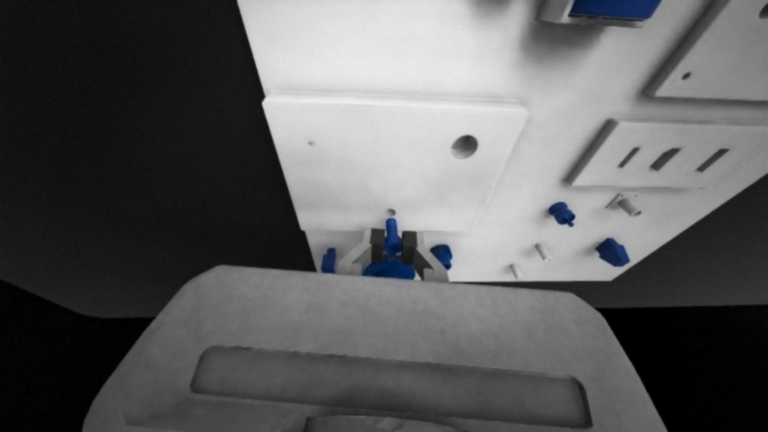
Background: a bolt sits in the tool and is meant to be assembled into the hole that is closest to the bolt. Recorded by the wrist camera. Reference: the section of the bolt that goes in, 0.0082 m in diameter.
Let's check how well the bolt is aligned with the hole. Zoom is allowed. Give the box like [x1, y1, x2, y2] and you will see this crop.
[330, 170, 430, 270]
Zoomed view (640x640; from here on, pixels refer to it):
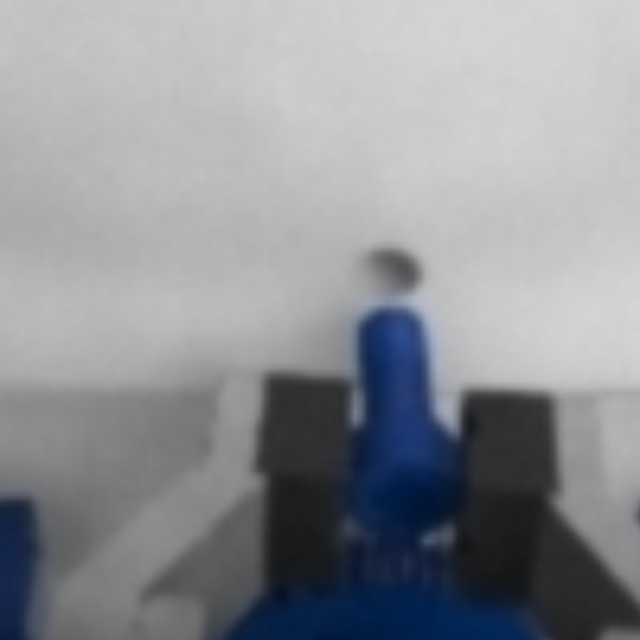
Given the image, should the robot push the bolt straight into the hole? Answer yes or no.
No. Tilt the bolt's back end 5 degrees away from the viewer, pivoting on its leading end. Then guide it straight in.
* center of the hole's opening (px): (384, 276)
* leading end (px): (391, 331)
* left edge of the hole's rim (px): (348, 279)
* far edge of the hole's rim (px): (386, 302)
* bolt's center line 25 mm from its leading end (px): (402, 483)
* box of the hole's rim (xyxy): [349, 250, 420, 302]
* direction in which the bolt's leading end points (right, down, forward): [-0.02, -0.64, 0.77]
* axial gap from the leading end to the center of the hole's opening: 9 mm
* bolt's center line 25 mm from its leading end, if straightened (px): (404, 495)
